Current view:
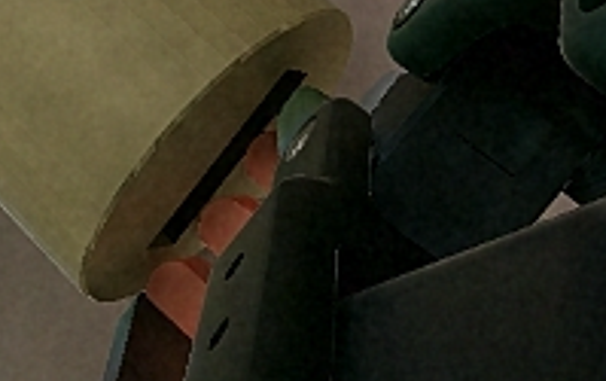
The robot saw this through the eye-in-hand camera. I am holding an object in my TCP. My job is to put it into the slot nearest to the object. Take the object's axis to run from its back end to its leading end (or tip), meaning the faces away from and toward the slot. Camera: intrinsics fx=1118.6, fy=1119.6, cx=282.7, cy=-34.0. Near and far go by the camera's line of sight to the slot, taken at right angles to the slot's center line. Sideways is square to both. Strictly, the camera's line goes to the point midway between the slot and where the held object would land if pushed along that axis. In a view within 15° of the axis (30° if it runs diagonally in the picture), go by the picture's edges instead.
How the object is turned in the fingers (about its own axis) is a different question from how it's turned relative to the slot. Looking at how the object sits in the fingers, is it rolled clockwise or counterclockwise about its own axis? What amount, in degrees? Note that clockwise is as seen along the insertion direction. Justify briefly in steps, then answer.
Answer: Across its leading end, its midline runs from [150, 283] to [274, 124]
Square in the fingers, that would run from [150, 283] to [273, 124]
So it's rolled about 1° clockwise
Answer: clockwise, 1°
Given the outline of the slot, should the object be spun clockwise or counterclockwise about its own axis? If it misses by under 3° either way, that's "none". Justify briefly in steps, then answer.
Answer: Across its leading end, its midline runs from [150, 283] to [274, 124]
Matched to the slot, that would run from [150, 283] to [273, 124]
So it's rolled about 1° clockwise
Answer: none
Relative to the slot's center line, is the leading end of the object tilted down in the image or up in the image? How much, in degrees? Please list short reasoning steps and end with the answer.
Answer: Leading end at [211, 204]
10 mm back along its center line: [261, 251]
If it were straight, that would be at [260, 252]
The difference has a component of 0.6 px up in the image
At about 7.16 px/mm, that's 0.6 / 7.16 = 0.1 mm
Its back end leans asin(0.1 / 10) = 1° that way, so its leading end points down in the image
Answer: down, 1°
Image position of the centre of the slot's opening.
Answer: [228, 159]
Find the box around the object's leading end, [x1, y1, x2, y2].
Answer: [138, 123, 283, 286]
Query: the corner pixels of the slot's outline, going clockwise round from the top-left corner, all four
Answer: [287, 68], [308, 73], [173, 244], [145, 249]
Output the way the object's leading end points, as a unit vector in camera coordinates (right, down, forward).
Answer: [-0.72, -0.59, 0.36]
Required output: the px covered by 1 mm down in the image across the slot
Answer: 6.9
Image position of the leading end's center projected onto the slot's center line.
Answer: [241, 172]
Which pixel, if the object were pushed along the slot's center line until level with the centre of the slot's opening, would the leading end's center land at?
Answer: [198, 192]
